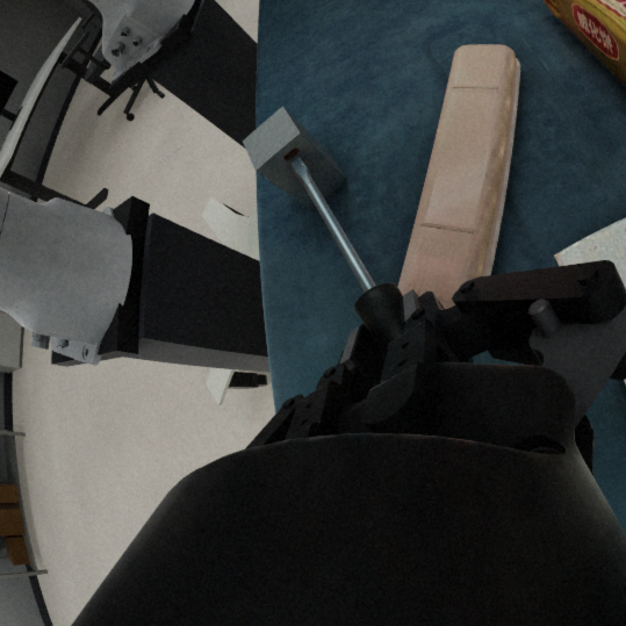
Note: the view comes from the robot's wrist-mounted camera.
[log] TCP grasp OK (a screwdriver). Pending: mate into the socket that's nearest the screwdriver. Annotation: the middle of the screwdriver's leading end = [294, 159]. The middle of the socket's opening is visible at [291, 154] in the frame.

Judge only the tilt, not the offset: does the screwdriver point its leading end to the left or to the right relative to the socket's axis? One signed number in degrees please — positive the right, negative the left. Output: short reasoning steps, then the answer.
Leading end at [294, 159]
50 mm back along its center line: [328, 215]
If it were straight, that would be at [327, 216]
The difference has a component of 1.4 px to the right
At about 1.9 px/mm, that's 1.4 / 1.9 = 0.7 mm
Its tail end leans asin(0.7 / 50) = 1° that way, so its leading end points to the left
=> -1
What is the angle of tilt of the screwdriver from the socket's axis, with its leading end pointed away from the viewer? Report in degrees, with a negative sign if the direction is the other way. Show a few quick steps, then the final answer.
Leading end at [294, 159]
50 mm back along its center line: [328, 215]
If it were straight, that would be at [327, 216]
The difference has a component of 0.6 px toward the viewer
At about 1.11 px/mm, that's 0.6 / 1.11 = 0.5 mm
Its tail end leans asin(0.5 / 50) = 1° that way, so its leading end points away from the viewer
=> 1
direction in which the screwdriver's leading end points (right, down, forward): [-0.45, -0.76, 0.47]
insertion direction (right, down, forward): [-0.44, -0.77, 0.46]
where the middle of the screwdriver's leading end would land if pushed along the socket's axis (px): [293, 156]
